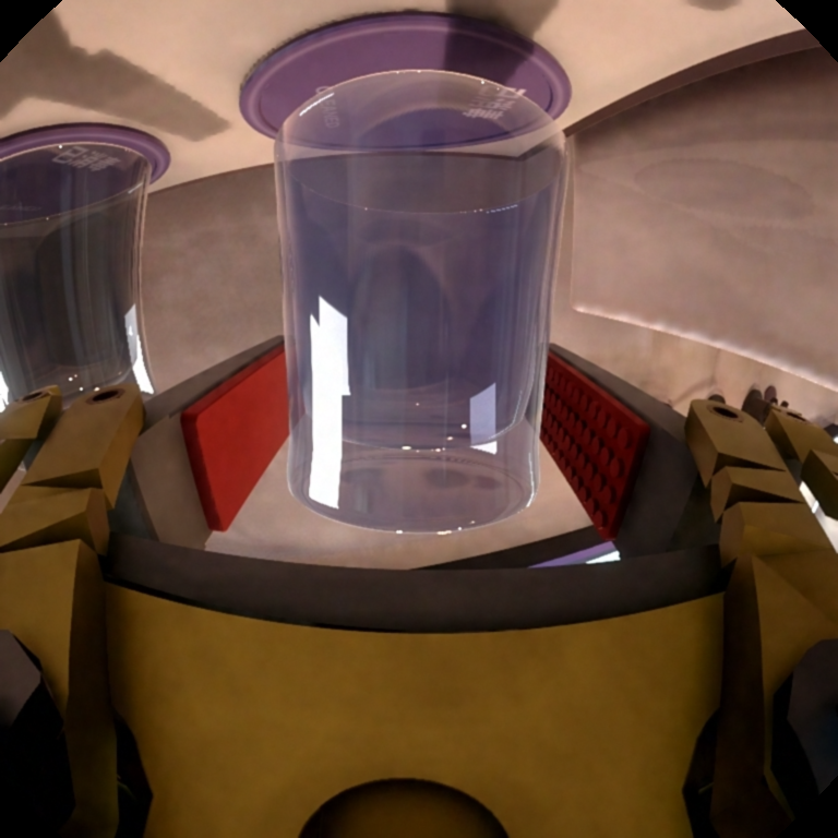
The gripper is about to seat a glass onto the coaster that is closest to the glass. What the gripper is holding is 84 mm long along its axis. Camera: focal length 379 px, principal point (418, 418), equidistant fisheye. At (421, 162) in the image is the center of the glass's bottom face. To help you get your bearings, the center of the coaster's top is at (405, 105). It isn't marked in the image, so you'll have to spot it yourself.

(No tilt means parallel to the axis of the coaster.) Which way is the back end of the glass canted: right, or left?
It's canted left.
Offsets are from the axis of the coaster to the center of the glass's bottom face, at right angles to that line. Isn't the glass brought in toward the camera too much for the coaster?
Yes
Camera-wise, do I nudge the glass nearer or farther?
farther
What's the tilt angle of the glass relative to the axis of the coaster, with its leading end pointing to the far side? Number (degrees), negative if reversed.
14.3
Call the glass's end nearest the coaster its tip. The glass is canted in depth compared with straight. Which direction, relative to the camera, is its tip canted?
Away from the camera
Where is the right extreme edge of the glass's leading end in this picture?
(561, 176)
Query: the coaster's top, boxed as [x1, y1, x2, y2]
[241, 14, 569, 150]
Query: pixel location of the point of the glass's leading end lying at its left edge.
(282, 170)
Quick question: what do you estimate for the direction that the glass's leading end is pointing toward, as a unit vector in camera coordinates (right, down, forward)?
[0.03, -0.99, -0.15]
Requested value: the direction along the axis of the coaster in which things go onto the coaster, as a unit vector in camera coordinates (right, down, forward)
[-0.04, -0.92, -0.39]
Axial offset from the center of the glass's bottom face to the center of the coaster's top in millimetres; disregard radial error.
19.5 mm
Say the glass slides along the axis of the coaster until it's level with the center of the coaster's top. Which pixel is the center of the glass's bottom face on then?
(419, 99)
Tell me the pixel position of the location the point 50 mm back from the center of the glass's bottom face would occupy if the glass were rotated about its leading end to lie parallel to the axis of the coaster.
(428, 344)
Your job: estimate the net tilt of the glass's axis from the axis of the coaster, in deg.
14.8°
